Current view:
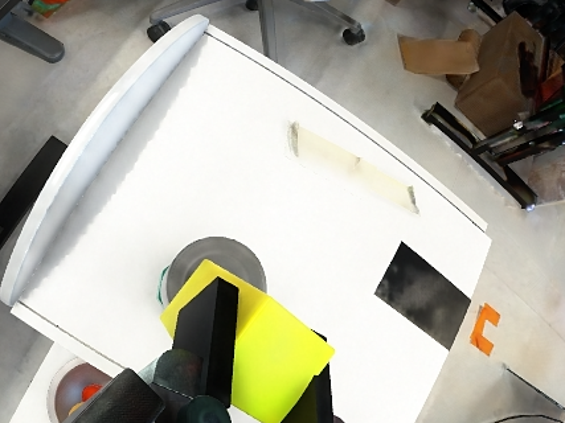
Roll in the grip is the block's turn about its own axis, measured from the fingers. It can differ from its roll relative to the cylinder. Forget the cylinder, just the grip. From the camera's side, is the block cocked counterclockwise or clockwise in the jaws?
clockwise
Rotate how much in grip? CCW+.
+8.7°
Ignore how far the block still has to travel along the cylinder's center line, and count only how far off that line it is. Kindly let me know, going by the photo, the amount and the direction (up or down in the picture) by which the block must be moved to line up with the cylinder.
Up, 8 mm
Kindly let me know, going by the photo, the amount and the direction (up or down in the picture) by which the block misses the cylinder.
Down, 8 mm
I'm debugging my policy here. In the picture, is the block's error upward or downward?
Downward
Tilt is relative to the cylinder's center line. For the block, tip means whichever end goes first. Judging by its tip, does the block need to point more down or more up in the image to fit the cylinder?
down
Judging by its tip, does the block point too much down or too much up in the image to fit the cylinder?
up
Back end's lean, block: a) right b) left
a
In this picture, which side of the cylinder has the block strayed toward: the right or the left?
It has strayed toward the left.
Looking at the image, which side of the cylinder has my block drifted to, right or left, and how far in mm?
Left, 4 mm
